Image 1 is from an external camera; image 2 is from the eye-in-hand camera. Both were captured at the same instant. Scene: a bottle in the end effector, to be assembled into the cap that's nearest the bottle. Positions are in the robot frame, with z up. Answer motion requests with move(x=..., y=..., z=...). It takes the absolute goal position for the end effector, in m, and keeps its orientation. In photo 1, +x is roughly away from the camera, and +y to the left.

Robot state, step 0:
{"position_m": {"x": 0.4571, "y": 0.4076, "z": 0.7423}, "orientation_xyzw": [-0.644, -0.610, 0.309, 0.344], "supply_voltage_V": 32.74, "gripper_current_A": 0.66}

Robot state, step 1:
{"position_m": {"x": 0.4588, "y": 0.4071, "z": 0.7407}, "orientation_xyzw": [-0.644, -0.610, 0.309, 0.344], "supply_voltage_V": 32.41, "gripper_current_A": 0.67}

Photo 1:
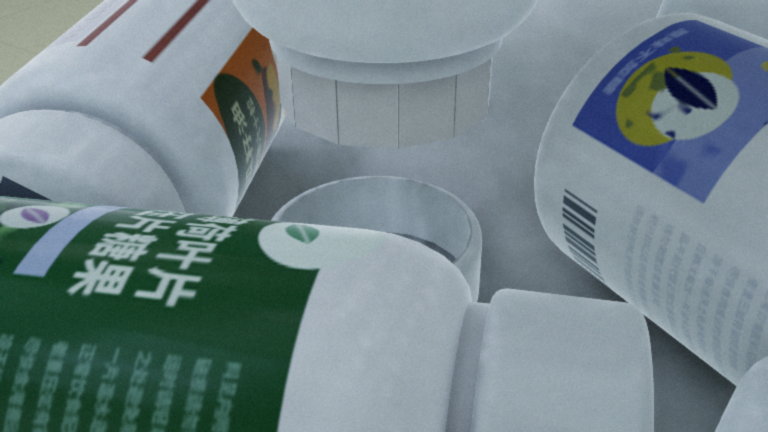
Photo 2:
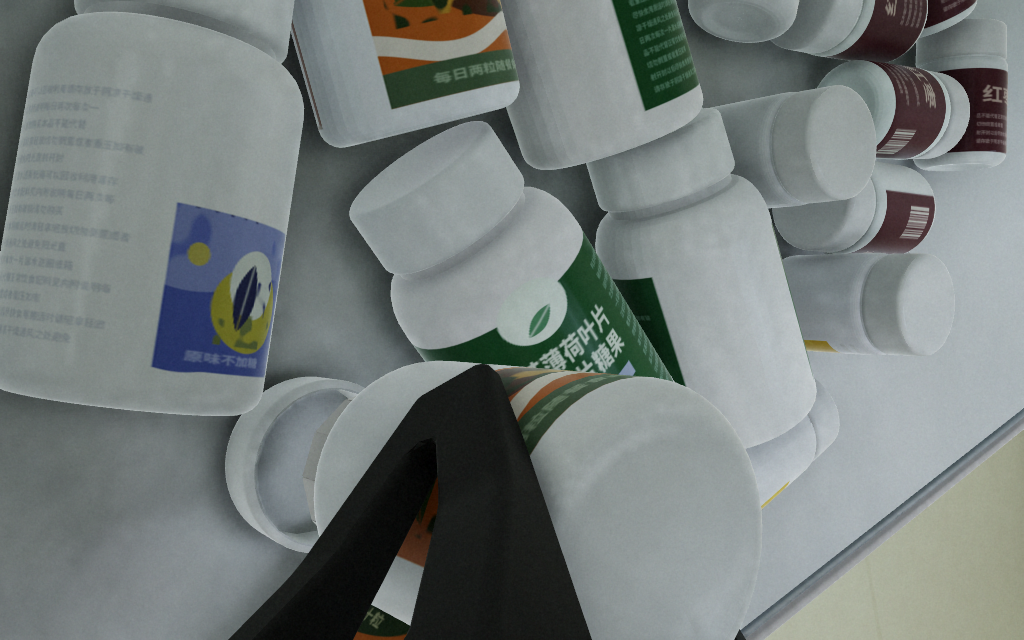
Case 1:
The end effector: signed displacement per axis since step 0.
{"x": 0.0017, "y": -0.0005, "z": -0.0016}
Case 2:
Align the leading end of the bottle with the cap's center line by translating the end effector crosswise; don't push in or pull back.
move(x=0.4606, y=0.4104, z=0.7407)
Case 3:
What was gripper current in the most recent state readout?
0.67 A
